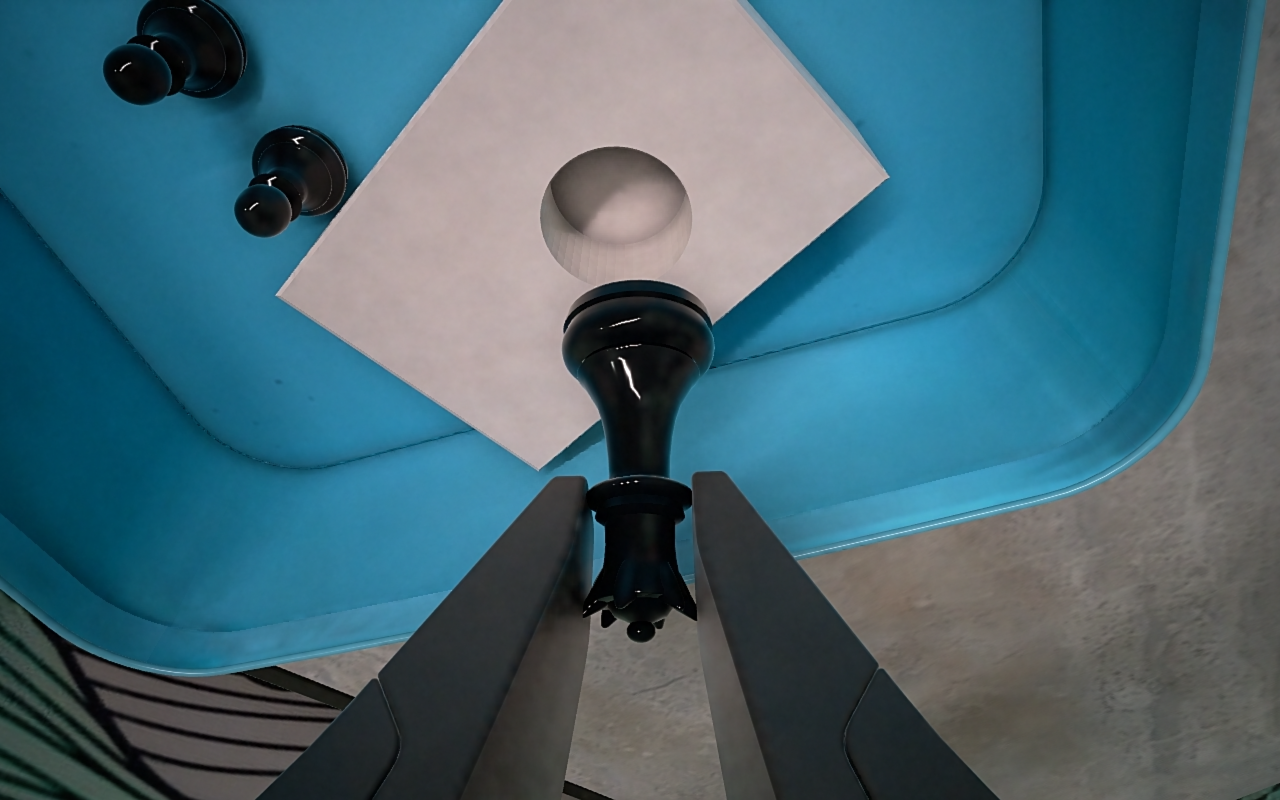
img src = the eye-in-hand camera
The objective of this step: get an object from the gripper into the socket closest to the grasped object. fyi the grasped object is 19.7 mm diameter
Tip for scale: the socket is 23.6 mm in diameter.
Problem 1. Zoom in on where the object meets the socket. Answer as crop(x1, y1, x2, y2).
crop(390, 20, 1100, 730)
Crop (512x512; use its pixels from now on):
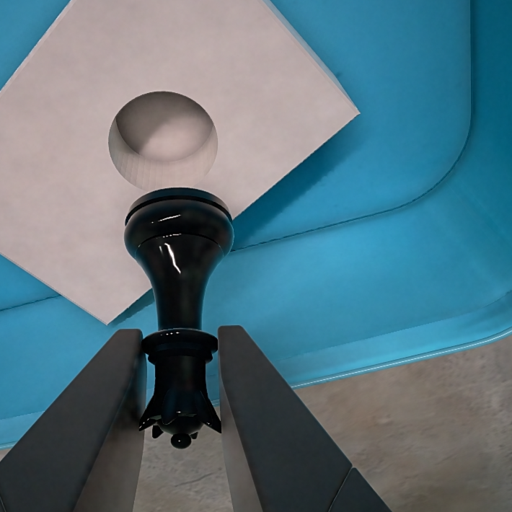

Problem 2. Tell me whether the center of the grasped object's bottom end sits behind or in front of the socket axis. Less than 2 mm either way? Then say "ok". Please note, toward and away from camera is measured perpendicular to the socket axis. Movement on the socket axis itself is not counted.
behind

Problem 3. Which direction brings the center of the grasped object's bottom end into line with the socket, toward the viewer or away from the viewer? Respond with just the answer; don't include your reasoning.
toward

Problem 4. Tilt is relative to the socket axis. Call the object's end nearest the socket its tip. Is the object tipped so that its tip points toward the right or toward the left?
Its tip points toward the left.

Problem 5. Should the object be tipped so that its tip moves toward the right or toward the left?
Its tip should move toward the right.

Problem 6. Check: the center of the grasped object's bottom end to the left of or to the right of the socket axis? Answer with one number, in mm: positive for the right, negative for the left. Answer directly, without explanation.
+3.5

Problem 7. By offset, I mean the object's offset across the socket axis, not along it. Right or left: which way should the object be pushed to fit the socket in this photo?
It should be pushed to the left.

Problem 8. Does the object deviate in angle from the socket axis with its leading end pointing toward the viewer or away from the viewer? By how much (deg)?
toward, 27 degrees

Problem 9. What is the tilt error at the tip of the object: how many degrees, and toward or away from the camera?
27° toward the camera
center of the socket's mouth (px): (163, 145)
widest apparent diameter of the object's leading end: 105 px
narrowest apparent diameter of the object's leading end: 56 px
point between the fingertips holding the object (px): (185, 340)
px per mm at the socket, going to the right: 4.6
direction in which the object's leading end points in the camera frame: [-0.01, -0.90, 0.44]
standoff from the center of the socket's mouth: 24.6 mm
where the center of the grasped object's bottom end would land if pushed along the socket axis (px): (178, 157)
